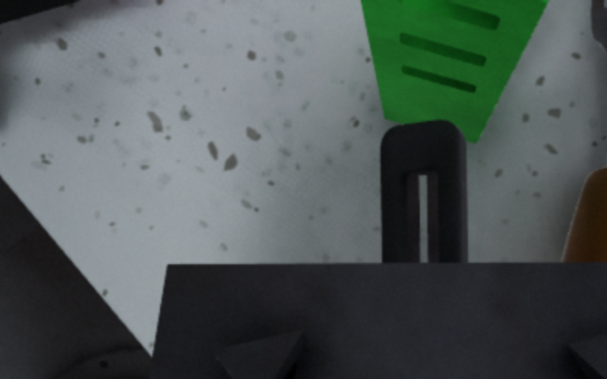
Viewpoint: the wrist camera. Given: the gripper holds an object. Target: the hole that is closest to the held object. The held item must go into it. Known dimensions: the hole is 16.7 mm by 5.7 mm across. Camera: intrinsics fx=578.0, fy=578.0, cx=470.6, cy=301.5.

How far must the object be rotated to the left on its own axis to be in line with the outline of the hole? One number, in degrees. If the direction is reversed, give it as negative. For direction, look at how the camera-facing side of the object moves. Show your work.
Across its leading end, its midline runs from [388, 129] to [458, 119]
Matched to the hole, that would run from [384, 123] to [460, 125]
So it's rolled about 26° to the left
Final answer: -26

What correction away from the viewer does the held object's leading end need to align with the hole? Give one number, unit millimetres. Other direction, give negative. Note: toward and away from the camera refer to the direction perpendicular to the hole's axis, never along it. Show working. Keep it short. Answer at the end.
Leading end at [422, 124], hole at [442, 50]
Gap along the axis ≈ 15.4 mm
Pushed straight in, it lands at [442, 42]
Its miss has a component of 7.3 px toward the viewer
Scale that way ≈ 2.01 px/mm
Offset = 7.3 / 2.01 = 3.6 mm
Final answer: 3.6

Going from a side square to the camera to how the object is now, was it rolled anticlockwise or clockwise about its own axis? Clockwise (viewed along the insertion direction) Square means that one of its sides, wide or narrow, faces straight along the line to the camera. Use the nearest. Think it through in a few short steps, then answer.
Across its leading end, its midline runs from [388, 129] to [458, 119]
Square to the camera, that would run from [384, 124] to [460, 124]
So it's rolled about 24° anticlockwise
Final answer: Anticlockwise

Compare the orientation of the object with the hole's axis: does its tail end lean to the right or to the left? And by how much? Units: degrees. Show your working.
Leading end at [422, 124]
20 mm back along its center line: [424, 232]
If it were straight, that would be at [397, 230]
The difference has a component of 26.4 px to the right
At about 5.43 px/mm, that's 26.4 / 5.43 = 4.9 mm
Its tail end leans asin(4.9 / 20) = 14° that way, so its leading end points to the left
Final answer: Right, 14 degrees

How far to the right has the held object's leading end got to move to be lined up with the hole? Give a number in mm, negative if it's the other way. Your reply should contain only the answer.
0.4

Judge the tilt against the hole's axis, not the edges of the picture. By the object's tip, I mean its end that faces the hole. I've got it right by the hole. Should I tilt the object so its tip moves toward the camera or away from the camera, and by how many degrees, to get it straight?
Tip toward the camera, 4°

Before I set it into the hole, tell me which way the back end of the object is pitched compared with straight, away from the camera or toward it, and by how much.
Toward the camera by 4°

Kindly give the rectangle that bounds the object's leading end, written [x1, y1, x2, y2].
[382, 115, 463, 132]

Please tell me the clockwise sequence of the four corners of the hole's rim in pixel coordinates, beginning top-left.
[399, 31], [487, 56], [483, 67], [400, 43]

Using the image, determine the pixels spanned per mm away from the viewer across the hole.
1.9

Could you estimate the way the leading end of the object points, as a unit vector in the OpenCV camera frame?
[-0.02, -1.00, 0.00]

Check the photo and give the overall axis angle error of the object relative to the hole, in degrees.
15 degrees
